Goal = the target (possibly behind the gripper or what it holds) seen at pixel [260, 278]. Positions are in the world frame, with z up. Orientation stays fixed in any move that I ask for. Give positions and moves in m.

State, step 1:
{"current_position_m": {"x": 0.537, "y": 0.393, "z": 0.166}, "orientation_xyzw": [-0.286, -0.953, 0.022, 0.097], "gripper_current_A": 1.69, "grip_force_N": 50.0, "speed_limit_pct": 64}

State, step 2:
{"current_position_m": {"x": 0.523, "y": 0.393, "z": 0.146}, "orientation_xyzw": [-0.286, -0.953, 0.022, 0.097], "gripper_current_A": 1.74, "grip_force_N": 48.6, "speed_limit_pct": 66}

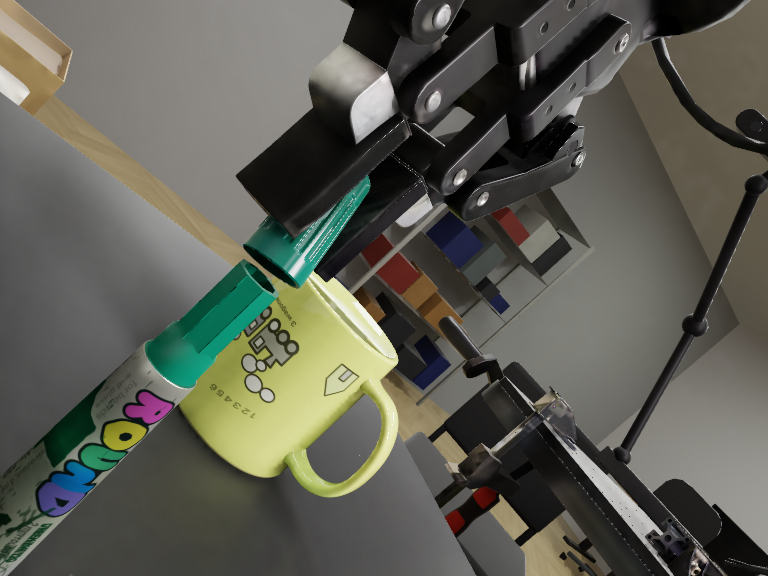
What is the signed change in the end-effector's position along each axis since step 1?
{"x": -0.014, "y": 0.000, "z": -0.020}
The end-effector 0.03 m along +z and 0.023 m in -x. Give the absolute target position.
{"x": 0.500, "y": 0.393, "z": 0.176}
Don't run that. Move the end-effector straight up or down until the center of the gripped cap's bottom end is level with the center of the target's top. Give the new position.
{"x": 0.523, "y": 0.393, "z": 0.142}
